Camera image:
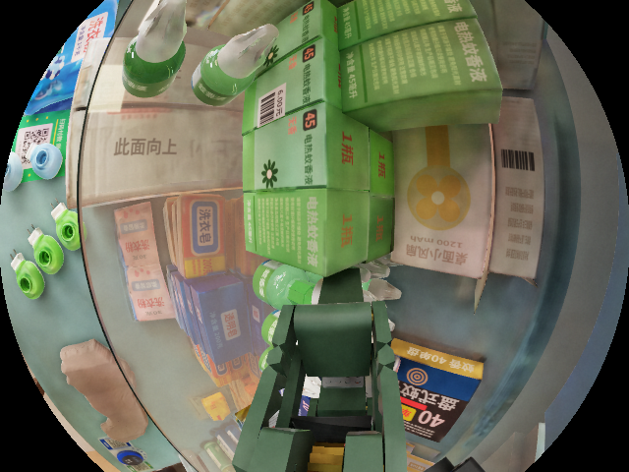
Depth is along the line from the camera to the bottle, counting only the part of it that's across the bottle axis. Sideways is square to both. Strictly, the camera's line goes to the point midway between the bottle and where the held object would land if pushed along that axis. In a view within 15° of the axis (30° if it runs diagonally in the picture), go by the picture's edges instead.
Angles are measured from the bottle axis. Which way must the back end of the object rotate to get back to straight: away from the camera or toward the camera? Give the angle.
Toward the camera, 9°
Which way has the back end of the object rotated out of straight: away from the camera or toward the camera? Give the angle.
Away from the camera, 9°
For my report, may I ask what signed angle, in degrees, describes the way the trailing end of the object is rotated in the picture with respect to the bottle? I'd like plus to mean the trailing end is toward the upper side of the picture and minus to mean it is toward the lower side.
+9°
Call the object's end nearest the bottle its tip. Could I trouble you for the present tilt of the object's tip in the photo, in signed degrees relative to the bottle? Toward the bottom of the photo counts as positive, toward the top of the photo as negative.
+9°
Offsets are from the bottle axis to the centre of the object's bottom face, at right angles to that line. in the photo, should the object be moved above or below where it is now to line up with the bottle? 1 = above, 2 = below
2
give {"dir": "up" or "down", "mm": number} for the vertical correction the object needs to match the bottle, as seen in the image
{"dir": "down", "mm": 4}
